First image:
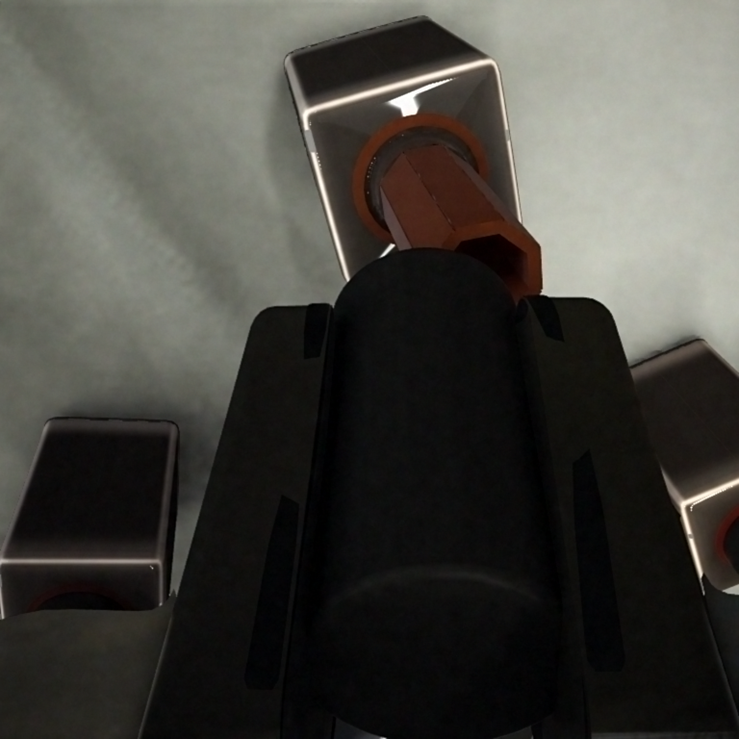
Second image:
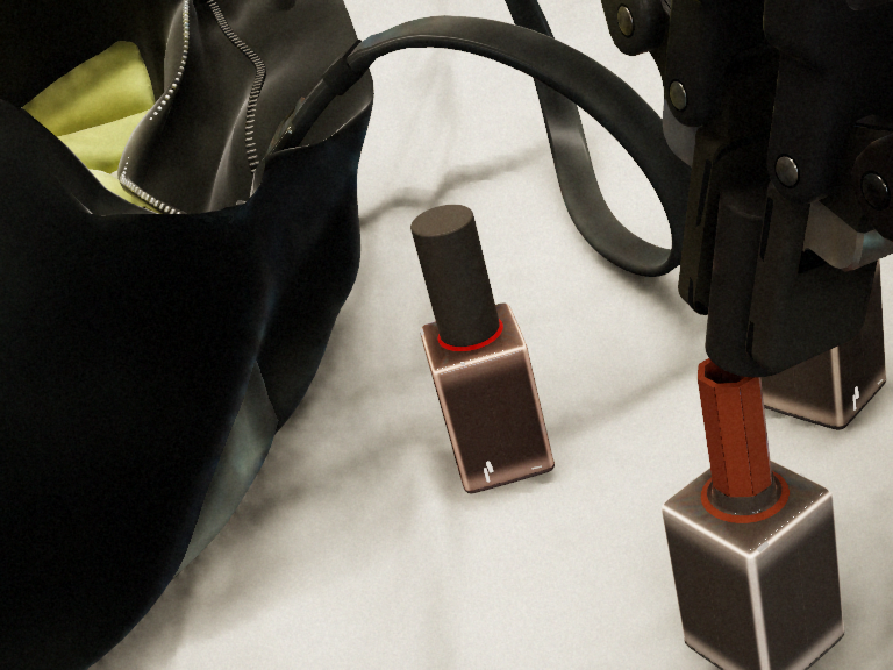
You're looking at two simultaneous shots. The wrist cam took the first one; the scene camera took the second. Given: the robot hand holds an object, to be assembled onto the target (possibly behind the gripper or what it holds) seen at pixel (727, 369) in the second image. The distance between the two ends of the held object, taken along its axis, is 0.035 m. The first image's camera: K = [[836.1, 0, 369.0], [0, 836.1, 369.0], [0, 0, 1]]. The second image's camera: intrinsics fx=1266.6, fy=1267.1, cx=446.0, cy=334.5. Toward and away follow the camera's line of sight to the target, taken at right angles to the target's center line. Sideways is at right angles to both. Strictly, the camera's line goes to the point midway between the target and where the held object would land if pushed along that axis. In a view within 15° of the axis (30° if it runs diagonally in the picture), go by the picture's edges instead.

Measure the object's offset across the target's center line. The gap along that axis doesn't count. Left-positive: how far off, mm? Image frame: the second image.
-4.6 mm
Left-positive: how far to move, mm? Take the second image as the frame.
4.6 mm
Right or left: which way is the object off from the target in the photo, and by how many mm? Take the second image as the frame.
Right, 4.6 mm
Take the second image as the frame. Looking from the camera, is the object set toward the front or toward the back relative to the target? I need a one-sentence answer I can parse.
It is set toward the front.
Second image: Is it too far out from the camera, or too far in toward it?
Too far in toward the camera, 6.2 mm.
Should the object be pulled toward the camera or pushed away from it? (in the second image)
pushed
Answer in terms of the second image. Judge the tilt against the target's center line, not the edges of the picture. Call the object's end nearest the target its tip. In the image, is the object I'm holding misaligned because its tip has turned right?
No
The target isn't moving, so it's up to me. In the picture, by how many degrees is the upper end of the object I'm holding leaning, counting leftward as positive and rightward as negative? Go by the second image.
-11°
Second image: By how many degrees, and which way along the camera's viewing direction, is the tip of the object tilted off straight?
5° away from the camera
